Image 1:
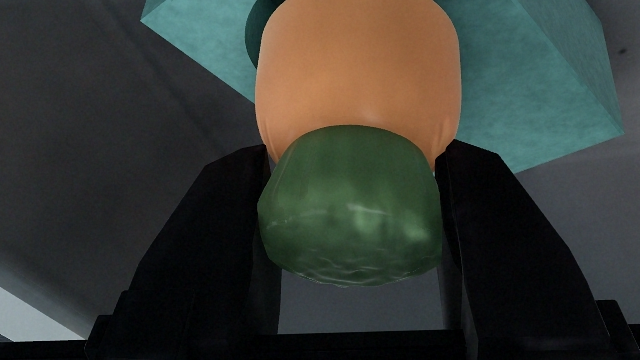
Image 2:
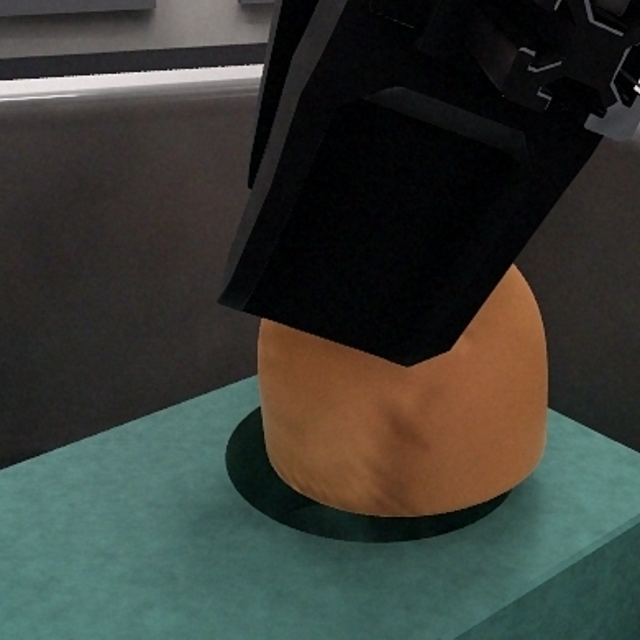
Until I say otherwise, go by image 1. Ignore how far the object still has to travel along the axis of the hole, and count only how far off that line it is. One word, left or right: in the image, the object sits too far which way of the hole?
right
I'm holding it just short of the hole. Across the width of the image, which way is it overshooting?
To the right.
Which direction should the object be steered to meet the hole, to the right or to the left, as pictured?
It should be steered to the left.
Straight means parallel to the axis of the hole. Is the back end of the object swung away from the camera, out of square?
Yes
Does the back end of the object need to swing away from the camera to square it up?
No
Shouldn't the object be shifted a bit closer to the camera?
No
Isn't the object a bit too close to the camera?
Yes
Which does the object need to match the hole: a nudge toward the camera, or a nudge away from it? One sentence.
It needs a nudge away from the camera.
